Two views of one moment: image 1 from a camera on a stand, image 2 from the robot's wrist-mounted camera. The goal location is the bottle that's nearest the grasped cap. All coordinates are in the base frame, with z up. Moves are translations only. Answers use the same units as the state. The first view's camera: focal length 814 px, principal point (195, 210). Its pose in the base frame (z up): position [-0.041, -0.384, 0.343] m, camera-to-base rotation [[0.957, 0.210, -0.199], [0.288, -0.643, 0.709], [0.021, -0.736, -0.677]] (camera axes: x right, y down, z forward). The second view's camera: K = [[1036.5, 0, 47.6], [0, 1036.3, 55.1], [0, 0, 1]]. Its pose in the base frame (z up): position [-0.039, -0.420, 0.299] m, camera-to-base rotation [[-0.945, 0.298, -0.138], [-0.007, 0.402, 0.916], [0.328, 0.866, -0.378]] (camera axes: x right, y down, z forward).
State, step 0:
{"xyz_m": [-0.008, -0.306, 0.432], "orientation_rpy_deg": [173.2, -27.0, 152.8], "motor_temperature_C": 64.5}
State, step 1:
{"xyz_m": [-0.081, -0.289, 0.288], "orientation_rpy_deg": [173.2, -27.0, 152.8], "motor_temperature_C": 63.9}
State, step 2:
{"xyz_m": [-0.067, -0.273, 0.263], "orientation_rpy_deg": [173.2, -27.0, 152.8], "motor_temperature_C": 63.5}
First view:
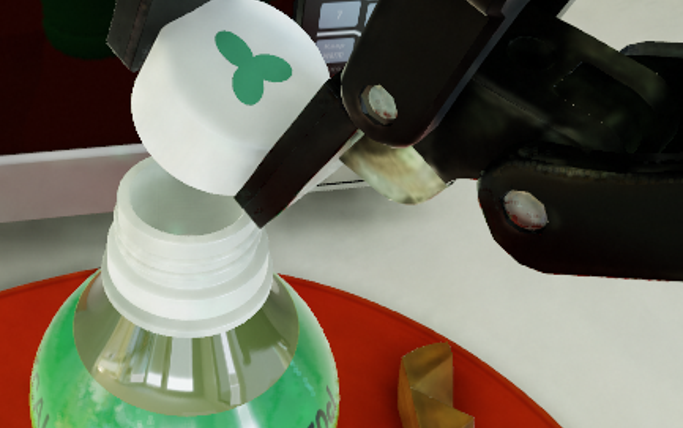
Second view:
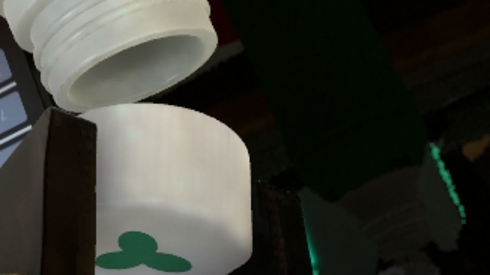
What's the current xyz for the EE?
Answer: [-0.067, -0.273, 0.263]

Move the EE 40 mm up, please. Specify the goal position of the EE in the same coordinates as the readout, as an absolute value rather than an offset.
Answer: [-0.067, -0.273, 0.303]

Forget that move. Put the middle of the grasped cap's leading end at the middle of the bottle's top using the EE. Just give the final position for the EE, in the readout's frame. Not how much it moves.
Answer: [-0.068, -0.282, 0.253]
